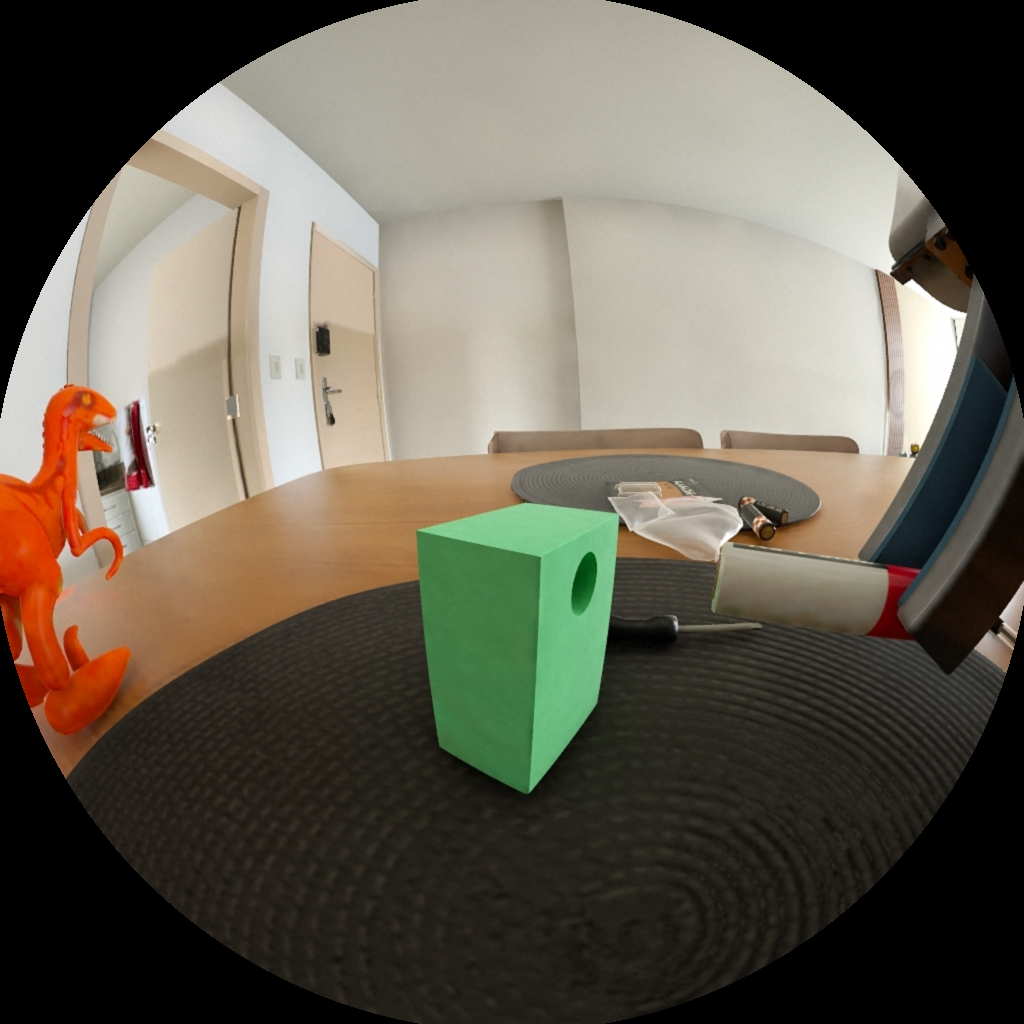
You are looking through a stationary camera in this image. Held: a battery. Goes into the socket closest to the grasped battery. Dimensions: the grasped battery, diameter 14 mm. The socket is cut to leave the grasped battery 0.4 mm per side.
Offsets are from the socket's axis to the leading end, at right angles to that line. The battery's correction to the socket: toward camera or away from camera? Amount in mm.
Away from camera, 3 mm.

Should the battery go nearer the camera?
No

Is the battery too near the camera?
Yes

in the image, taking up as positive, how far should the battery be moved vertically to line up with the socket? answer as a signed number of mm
-6 mm

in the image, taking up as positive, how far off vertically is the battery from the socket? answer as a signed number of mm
+6 mm

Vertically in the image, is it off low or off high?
High
